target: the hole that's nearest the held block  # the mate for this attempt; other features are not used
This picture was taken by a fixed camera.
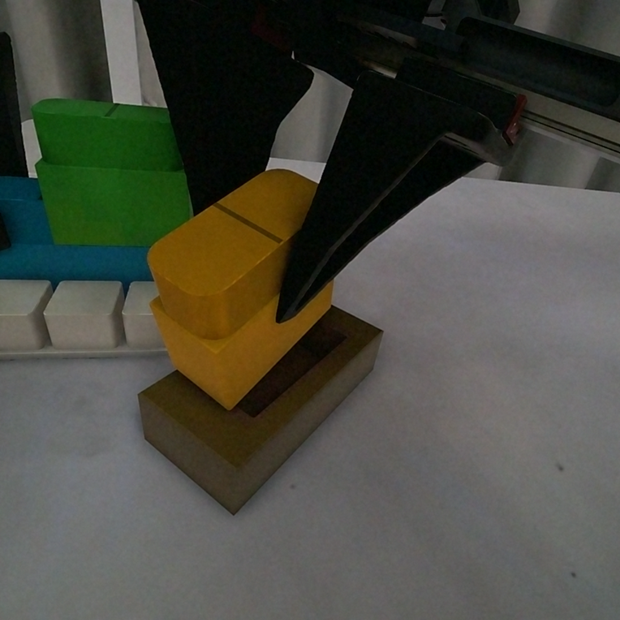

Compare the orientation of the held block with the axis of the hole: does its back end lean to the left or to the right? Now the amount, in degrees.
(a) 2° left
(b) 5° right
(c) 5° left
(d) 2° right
c

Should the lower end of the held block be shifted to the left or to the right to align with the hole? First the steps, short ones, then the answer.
Lower end at (257, 334), hole at (277, 354)
Gap along the axis ≈ 10.8 mm
Pushed straight in, it lands at (255, 354)
Its miss has a component of 21.2 px to the left
Scale that way ≈ 2.41 px/mm
Offset = 21.2 / 2.41 = 8.8 mm
Answer: right

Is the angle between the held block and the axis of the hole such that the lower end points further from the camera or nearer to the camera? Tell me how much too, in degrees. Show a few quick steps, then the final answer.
If it were straight, the held block would be seen about 51° from end-on
It's seen about 35° from end-on
Its back end leans 51 - 35 = 16° nearer to the camera, so its lower end points further from the camera
Answer: further, 16°

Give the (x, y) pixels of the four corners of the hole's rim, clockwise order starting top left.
(192, 375), (293, 308), (348, 337), (253, 418)

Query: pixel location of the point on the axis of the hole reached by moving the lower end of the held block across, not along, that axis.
(279, 334)

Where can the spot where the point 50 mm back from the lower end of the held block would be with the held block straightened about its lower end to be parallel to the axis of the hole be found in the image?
(264, 217)
